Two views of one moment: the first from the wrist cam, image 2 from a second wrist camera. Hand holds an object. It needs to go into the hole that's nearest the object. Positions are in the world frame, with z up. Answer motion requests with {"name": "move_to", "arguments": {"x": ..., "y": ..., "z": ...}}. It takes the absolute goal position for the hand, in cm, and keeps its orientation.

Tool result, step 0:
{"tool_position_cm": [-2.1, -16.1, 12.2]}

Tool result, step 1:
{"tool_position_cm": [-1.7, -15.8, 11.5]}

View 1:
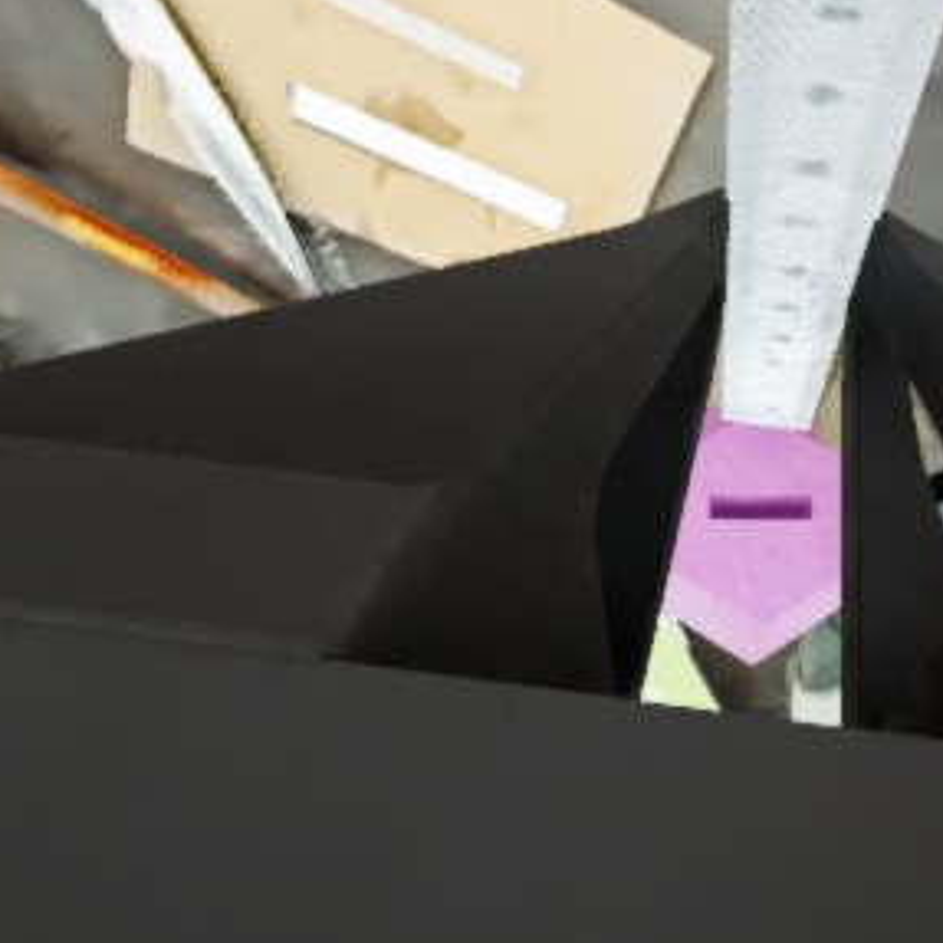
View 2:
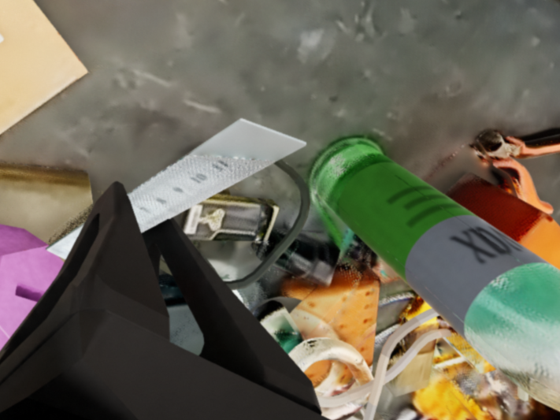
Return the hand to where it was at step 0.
{"name": "move_to", "arguments": {"x": -2.1, "y": -16.1, "z": 12.2}}
